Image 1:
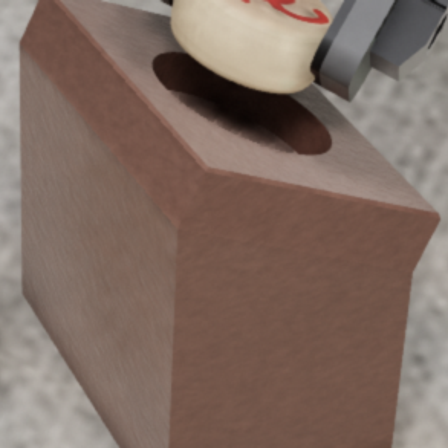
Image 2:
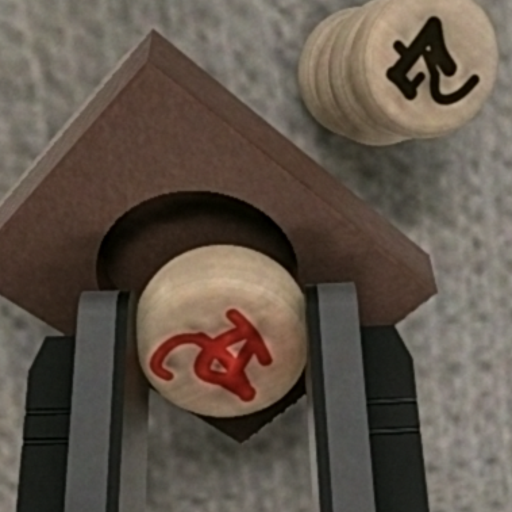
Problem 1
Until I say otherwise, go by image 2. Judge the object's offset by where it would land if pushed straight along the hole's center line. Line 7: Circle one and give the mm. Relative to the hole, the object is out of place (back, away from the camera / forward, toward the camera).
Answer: Back, away from the camera, 1.5 mm
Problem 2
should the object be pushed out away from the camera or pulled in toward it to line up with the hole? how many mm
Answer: pulled in toward the camera, 1.5 mm
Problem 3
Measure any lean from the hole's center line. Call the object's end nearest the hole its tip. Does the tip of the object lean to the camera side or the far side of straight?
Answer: It leans to the far side, by 5°.
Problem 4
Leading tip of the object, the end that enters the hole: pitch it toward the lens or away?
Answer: Toward the lens
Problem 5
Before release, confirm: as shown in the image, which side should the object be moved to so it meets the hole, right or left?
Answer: Left
